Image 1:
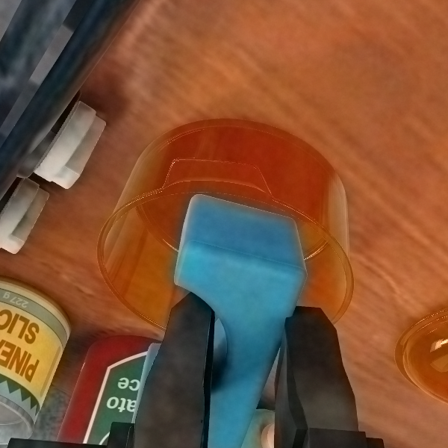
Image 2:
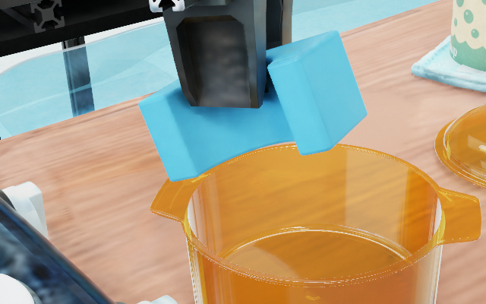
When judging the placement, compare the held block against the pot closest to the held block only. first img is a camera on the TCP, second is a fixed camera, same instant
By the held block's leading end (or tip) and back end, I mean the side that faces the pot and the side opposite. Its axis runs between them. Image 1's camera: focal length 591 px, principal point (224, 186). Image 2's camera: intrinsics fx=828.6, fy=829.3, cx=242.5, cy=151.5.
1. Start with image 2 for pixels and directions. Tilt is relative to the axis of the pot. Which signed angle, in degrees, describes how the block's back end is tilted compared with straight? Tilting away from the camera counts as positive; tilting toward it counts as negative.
+13°
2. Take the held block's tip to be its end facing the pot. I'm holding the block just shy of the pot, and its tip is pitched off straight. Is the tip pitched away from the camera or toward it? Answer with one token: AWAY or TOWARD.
TOWARD
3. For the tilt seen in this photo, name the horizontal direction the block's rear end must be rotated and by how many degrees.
Right, 19°
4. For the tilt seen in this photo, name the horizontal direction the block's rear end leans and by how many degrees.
Left, 19°
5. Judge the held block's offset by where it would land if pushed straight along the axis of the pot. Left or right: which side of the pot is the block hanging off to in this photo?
left
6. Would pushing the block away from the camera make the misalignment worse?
Yes
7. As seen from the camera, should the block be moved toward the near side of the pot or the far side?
near
